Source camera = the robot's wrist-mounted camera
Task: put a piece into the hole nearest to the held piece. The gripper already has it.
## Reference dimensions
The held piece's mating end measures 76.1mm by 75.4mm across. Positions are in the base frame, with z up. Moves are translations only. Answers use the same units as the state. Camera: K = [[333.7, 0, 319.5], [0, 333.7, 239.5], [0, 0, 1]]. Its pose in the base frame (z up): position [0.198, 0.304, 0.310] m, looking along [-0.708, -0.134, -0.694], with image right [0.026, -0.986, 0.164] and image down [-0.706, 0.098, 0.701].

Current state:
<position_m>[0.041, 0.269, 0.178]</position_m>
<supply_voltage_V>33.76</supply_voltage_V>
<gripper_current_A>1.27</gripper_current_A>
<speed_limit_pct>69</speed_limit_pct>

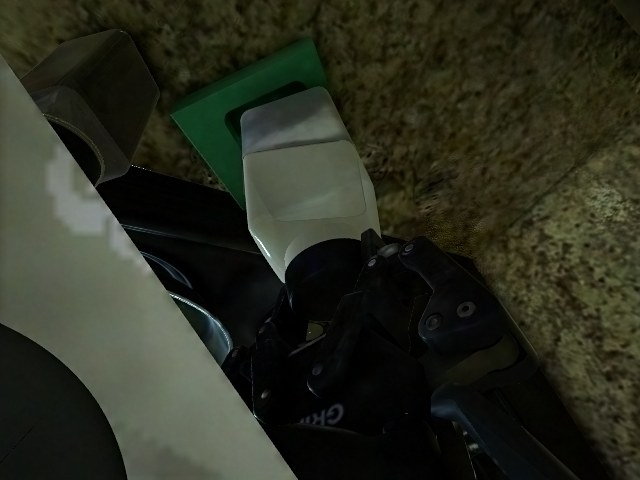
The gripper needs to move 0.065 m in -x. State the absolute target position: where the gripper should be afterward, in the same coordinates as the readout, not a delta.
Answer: [-0.024, 0.269, 0.178]
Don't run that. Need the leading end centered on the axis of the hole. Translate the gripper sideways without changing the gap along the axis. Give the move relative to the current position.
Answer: [-0.006, 0.012, 0.000]
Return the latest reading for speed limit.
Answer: 69%
